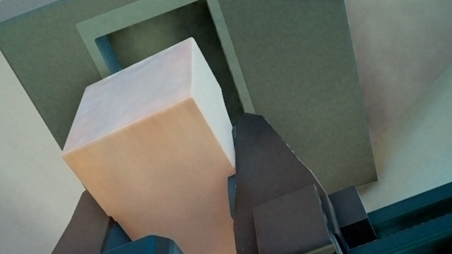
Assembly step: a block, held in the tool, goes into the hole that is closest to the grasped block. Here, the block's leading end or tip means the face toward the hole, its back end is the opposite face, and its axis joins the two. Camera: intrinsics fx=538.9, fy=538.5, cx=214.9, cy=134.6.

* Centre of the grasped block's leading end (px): (196, 155)
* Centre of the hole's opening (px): (189, 115)
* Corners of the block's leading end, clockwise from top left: (85, 86), (192, 35), (289, 213), (198, 248)
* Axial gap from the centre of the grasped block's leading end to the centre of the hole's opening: 16 mm
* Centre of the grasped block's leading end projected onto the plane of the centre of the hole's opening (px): (189, 123)
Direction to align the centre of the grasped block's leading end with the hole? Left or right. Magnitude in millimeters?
1 mm right
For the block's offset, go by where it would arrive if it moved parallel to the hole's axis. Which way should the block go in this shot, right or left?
It should go right.
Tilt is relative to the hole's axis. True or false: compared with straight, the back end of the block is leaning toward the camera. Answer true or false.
true
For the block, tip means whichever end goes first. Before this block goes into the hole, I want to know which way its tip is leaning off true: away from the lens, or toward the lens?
Away from the lens
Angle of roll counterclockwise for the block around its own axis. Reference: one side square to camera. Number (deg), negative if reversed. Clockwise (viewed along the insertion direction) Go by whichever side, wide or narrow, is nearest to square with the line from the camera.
27
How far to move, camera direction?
3 mm toward the camera.
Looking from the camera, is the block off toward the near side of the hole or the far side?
Far side
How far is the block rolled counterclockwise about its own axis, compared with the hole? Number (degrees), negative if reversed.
8
